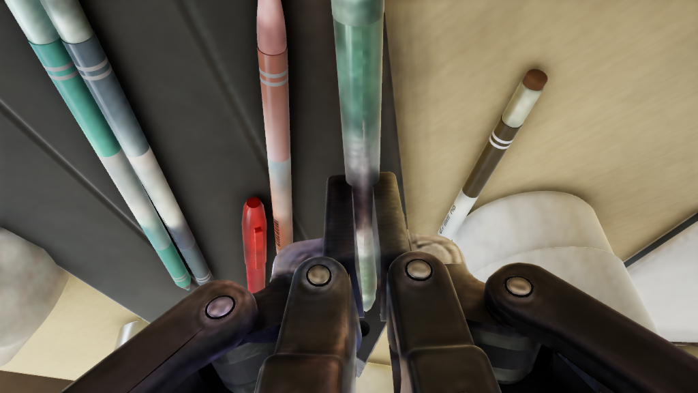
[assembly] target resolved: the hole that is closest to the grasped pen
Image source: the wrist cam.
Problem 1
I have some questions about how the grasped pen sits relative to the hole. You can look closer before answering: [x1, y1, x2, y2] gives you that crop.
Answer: [310, 270, 410, 370]
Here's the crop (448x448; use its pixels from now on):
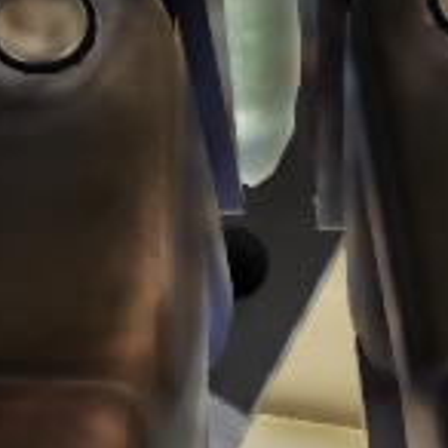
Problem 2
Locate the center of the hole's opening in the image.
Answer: [232, 261]
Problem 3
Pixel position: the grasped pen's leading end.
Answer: [251, 179]
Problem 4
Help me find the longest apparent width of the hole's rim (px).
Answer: 74 px
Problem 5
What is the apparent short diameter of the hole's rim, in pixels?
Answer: 70 px
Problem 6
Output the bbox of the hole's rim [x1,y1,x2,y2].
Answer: [196, 226, 269, 298]
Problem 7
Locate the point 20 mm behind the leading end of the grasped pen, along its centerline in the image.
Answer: [249, 102]
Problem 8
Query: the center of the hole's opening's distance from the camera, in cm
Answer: 22.0 cm
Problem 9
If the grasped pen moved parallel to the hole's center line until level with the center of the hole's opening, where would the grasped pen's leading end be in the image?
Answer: [234, 237]
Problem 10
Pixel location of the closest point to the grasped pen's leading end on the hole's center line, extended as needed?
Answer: [250, 204]
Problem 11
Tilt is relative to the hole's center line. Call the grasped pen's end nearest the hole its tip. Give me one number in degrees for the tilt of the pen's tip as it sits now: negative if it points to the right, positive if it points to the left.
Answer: -7°
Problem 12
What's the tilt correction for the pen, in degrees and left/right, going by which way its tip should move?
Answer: 7° left
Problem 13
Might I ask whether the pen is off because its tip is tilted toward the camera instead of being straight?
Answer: No
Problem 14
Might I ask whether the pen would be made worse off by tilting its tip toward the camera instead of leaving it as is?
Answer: No
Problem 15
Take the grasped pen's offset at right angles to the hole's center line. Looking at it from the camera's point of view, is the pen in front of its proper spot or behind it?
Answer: behind
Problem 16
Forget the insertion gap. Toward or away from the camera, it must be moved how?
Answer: Toward the camera
